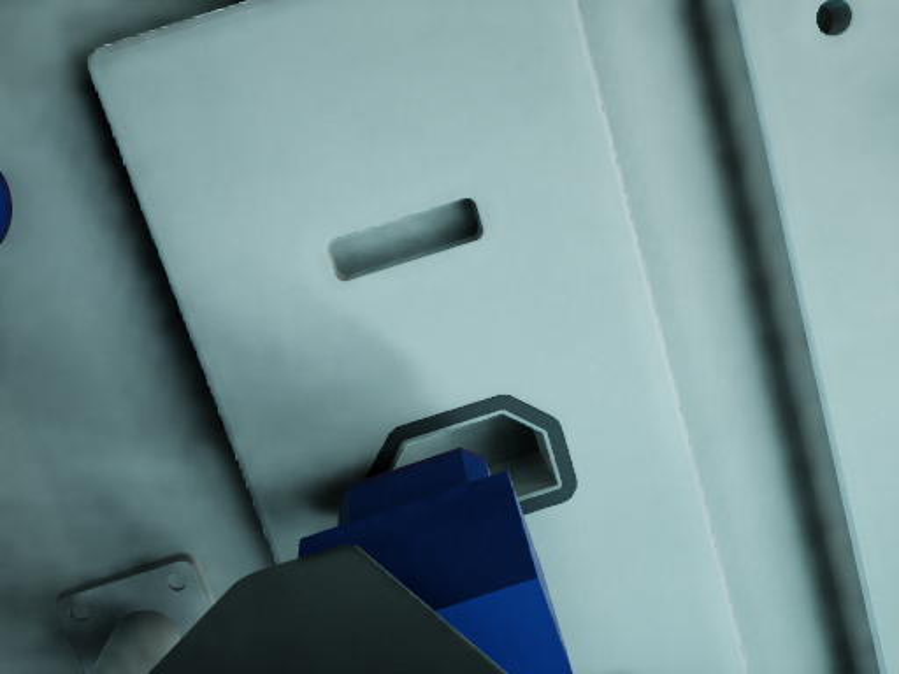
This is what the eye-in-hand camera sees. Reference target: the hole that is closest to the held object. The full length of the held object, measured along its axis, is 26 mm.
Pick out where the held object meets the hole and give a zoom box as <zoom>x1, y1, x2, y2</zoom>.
<zoom>130, 194, 610, 674</zoom>
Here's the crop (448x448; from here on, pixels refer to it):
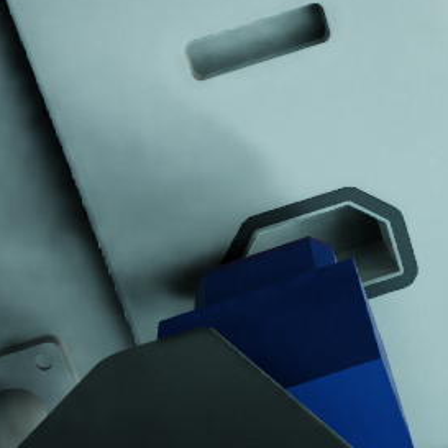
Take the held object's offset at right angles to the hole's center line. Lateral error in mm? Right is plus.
-6.0 mm
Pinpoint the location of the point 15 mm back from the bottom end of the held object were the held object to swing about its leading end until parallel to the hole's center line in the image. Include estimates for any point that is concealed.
(273, 338)
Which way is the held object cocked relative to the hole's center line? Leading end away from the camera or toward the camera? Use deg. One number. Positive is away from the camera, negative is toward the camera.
-11
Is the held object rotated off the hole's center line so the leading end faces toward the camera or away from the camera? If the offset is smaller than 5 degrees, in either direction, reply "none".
Toward
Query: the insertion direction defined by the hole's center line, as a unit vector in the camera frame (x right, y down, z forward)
[-0.07, -0.21, 0.98]
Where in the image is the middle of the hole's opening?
(315, 257)
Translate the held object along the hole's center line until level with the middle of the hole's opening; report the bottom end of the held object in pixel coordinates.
(266, 266)
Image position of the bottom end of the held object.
(268, 280)
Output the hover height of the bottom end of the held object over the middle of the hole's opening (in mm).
4.5 mm
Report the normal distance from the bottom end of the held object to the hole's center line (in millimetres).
6.0 mm
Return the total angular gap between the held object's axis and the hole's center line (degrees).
11 degrees
